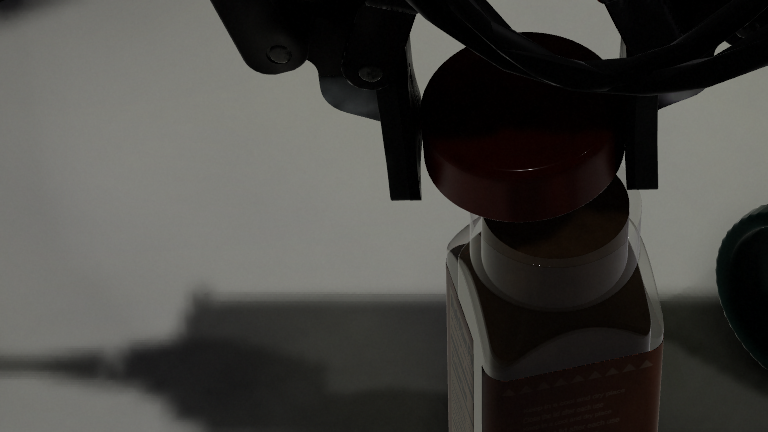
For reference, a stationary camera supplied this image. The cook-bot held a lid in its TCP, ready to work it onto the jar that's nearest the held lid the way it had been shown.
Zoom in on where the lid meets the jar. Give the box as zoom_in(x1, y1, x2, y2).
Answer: zoom_in(388, 0, 768, 380)
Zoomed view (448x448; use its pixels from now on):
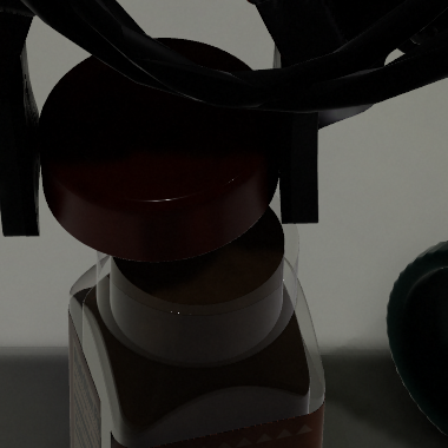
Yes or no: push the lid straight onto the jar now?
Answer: No. Tilt the lid's top 3.2° right and 2.4° to the far side, pivoting on its lower end. Move the lid 7 mm right and 7 mm to the near side. Then push it straight on.
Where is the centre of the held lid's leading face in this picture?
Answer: [160, 173]
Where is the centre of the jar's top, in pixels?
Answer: [197, 240]
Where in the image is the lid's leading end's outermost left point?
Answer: [42, 176]
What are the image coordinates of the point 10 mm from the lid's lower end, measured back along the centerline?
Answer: [157, 137]
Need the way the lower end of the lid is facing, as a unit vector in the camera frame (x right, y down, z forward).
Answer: [0.09, 0.65, 0.76]
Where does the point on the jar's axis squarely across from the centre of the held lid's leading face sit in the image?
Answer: [198, 200]
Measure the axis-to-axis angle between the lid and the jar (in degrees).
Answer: 4.0
